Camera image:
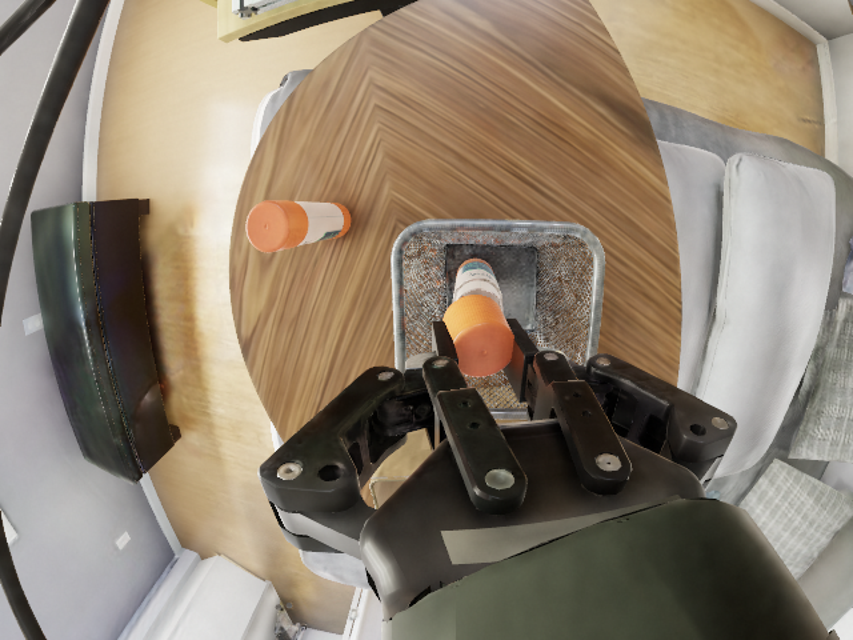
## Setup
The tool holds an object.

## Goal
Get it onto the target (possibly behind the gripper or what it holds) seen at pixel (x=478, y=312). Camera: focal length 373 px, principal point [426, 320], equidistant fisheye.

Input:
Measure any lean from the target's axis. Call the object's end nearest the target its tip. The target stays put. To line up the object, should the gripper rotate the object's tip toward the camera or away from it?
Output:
Rotate the tip 15° away from the camera.
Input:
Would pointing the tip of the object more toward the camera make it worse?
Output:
Yes
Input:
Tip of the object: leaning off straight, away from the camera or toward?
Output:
Toward
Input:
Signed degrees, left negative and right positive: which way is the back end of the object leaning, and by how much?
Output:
+9°
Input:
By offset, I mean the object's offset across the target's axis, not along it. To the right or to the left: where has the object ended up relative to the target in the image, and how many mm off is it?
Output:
To the left, 3.1 mm
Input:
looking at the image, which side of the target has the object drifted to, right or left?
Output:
left
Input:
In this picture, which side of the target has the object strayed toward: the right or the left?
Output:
It has strayed toward the left.
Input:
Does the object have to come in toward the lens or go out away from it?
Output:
in
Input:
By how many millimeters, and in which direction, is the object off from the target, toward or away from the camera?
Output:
1.2 mm away from the camera
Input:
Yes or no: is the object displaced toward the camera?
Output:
No
